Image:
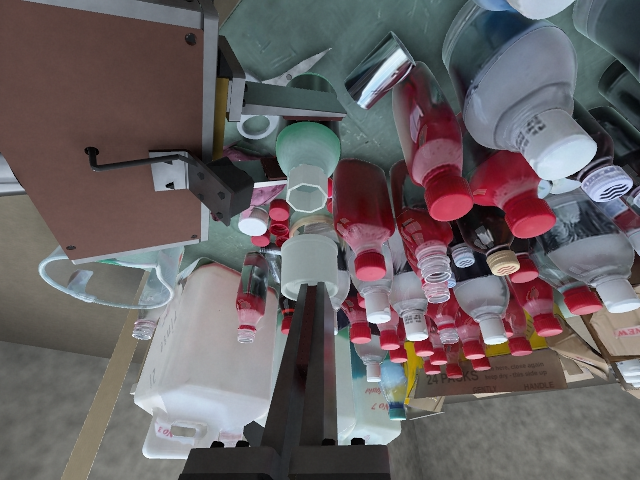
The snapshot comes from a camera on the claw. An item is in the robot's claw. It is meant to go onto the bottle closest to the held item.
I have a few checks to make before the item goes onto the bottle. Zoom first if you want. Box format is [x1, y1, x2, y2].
[260, 160, 420, 320]
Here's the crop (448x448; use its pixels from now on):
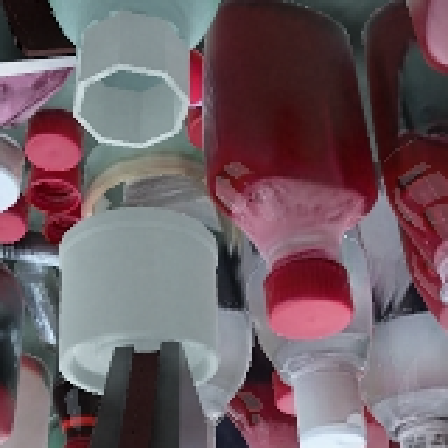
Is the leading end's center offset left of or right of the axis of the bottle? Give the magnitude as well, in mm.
Right, 2 mm
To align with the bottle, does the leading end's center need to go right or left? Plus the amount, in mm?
Left, 2 mm
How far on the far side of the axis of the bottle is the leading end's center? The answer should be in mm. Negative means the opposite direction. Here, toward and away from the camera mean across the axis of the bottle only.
6
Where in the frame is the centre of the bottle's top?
(130, 108)
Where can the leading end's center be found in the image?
(138, 246)
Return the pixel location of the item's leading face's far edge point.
(136, 285)
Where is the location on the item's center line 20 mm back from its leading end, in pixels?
(139, 338)
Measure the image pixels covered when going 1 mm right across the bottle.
4.6
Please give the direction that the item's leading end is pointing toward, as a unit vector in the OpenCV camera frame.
[-0.03, -0.83, 0.55]
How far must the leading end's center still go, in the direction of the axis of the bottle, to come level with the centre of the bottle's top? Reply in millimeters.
32 mm
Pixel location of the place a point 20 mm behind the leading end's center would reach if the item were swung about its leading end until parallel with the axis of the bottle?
(136, 335)
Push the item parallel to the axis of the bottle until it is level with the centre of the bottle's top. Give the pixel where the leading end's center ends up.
(140, 127)
